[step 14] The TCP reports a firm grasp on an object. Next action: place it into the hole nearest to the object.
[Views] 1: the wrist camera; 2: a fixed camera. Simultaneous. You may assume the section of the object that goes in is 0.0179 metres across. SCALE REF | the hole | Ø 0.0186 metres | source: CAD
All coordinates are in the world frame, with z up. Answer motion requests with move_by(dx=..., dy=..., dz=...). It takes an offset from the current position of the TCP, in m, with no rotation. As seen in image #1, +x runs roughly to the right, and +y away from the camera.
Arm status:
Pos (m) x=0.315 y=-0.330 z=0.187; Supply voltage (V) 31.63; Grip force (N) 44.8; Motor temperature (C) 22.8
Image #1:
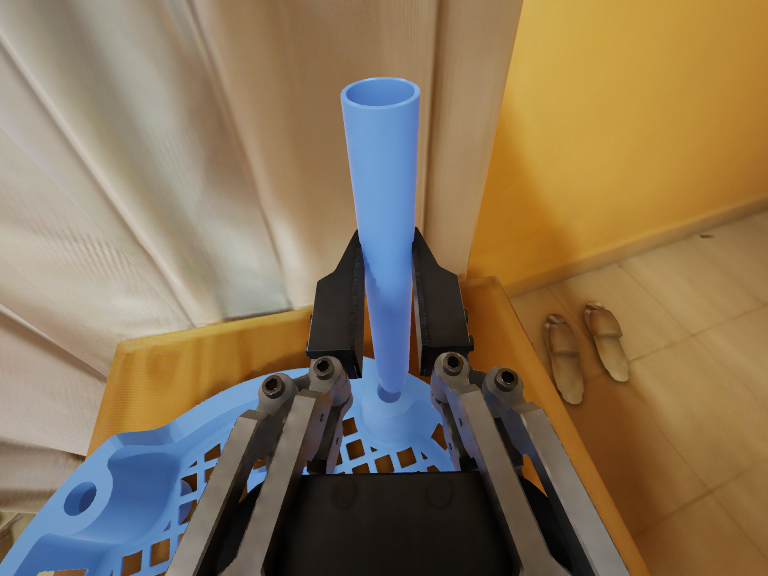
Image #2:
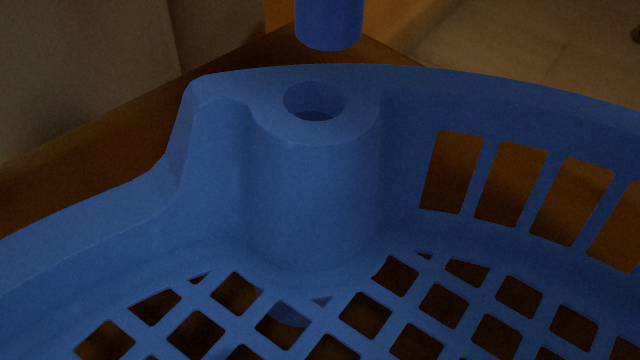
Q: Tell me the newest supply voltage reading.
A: 31.63 V

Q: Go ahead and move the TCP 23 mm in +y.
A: move_by(dx=0.000, dy=0.023, dz=0.000)
